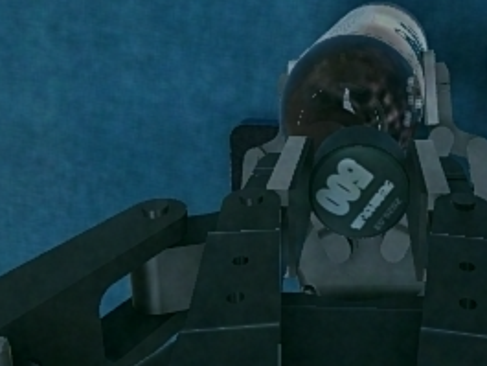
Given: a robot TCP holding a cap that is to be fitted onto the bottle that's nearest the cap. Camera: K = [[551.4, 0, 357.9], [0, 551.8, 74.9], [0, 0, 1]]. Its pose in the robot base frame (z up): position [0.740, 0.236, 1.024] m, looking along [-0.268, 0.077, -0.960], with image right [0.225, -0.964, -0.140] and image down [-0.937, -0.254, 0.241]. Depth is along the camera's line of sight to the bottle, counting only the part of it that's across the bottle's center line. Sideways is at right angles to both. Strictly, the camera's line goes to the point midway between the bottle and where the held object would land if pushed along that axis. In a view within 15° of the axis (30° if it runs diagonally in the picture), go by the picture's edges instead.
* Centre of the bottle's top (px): (327, 152)
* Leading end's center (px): (360, 170)
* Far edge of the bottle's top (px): (316, 180)
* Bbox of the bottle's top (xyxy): [295, 120, 361, 183]
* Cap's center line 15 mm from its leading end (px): (359, 193)
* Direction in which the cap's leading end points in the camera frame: [0.02, -0.25, 0.97]
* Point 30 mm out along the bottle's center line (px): (309, 189)
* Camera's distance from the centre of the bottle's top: 20.1 cm
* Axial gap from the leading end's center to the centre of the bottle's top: 33 mm
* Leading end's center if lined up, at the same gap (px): (307, 193)
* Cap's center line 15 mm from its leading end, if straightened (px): (352, 192)
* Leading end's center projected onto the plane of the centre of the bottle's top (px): (372, 132)

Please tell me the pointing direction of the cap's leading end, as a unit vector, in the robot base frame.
[-0.02, 0.12, -0.99]

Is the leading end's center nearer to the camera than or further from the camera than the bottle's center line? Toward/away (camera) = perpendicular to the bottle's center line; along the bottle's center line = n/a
Nearer

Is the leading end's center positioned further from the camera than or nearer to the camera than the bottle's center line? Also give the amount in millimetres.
Nearer, 14 mm

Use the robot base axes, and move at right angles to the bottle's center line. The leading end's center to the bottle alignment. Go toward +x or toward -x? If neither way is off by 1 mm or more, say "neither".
-x

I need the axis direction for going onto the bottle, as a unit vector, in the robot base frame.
[0.00, 0.00, -1.00]

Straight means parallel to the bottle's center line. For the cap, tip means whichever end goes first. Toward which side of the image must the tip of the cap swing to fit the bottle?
Right

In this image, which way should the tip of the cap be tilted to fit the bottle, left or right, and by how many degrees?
Right, 6.5 degrees
